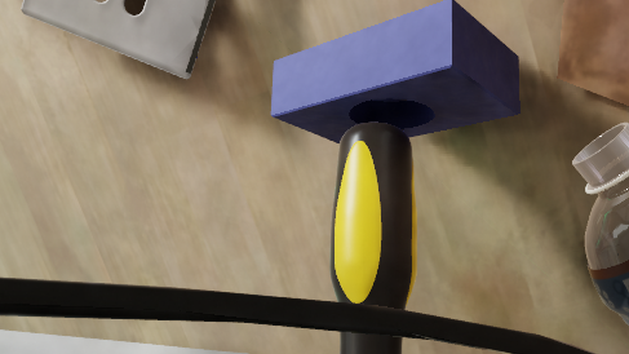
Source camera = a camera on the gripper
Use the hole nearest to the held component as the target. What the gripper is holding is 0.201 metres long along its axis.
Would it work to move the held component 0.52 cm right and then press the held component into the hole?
Not yet. Tilt the held component's rear end 4 degrees to the far side, pivoting on its leading end. Then make that move, and push it straight in.
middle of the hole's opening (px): [391, 115]
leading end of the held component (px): [375, 128]
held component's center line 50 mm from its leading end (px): [372, 276]
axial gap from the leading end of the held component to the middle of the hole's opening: 0.47 cm
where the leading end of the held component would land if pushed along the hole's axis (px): [375, 115]
